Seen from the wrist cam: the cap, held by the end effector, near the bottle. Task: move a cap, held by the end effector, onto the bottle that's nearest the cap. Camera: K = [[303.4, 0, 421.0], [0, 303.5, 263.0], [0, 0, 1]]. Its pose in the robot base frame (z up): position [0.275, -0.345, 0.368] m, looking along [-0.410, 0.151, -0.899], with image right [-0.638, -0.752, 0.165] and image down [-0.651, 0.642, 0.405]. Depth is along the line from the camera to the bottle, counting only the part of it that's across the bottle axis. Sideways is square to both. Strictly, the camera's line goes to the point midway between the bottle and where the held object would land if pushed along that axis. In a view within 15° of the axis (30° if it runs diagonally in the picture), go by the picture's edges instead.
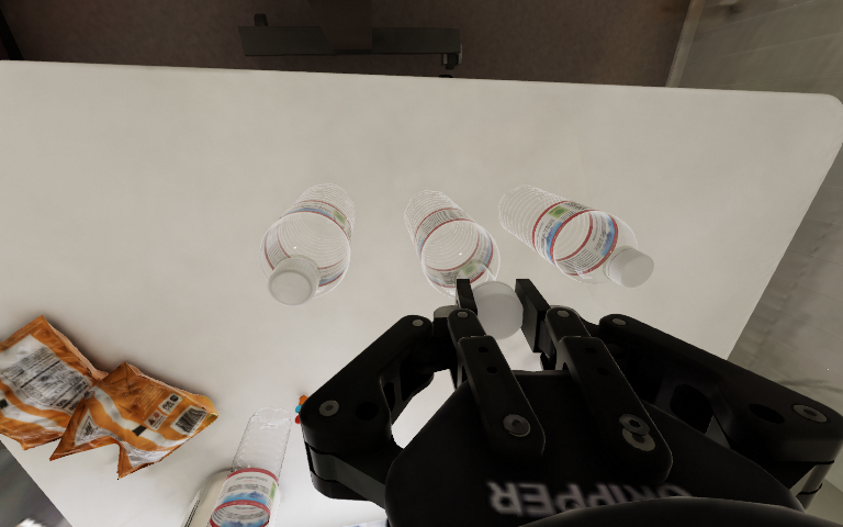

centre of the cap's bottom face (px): (491, 304)
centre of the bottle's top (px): (473, 278)
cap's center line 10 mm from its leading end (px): (495, 313)
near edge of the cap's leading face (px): (478, 284)
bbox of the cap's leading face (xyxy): [465, 280, 517, 326]
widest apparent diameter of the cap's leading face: 53 px
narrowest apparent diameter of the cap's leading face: 45 px
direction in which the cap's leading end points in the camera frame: [0.04, -0.33, 0.94]
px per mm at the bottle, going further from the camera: 1.2
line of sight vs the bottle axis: 33°
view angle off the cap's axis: 29°
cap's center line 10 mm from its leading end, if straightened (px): (498, 314)
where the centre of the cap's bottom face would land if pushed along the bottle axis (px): (463, 264)
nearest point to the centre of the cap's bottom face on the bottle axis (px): (503, 321)
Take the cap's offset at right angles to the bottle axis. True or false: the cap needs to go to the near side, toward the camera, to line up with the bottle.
False
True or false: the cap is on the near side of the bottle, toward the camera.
True
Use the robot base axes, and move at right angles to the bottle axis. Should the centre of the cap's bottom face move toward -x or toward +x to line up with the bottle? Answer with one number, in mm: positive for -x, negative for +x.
14.9
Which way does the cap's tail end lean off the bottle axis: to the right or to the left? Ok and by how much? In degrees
left, 7°
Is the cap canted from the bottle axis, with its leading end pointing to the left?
no
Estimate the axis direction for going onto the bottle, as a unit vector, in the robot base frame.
[0.00, 0.00, -1.00]
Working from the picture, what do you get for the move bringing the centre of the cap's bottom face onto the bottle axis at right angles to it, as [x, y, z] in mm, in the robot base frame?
[-14.9, 1.6, 0.0]
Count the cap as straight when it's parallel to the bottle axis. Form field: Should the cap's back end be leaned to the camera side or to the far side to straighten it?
The back end should be leaned 11° to the far side.
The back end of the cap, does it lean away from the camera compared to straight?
No
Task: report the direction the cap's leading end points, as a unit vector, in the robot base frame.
[-0.19, -0.10, -0.98]
